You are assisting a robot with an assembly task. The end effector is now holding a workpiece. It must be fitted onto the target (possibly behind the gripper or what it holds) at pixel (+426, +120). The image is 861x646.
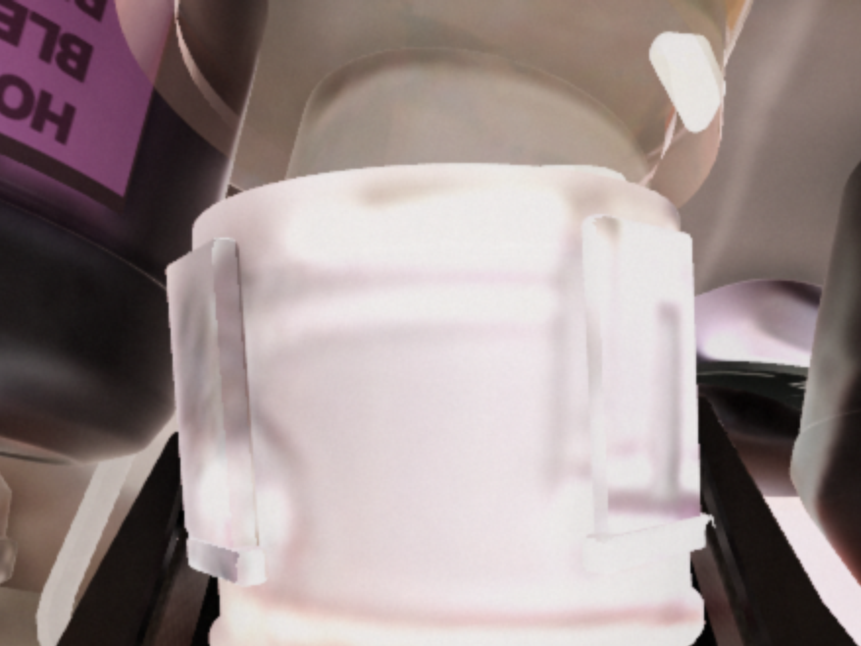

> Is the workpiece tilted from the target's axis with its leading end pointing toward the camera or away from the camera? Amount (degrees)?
Toward, 11.0°
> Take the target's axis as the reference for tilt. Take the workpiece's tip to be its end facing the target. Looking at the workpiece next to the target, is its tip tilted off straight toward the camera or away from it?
Its tip is tilted off toward the camera.
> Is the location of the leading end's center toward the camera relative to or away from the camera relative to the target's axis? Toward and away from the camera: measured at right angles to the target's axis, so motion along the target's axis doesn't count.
Away
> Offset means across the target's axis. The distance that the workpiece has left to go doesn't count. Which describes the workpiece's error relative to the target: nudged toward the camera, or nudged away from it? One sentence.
It's nudged away from the camera.
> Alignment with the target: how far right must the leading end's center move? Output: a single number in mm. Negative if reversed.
-5
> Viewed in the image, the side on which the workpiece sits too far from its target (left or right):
Right
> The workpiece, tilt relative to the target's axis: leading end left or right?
Left
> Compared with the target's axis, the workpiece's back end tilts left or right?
Right
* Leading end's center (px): [441, 236]
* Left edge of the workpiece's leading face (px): [197, 239]
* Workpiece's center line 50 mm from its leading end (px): [459, 601]
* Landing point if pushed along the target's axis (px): [454, 167]
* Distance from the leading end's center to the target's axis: 11 mm
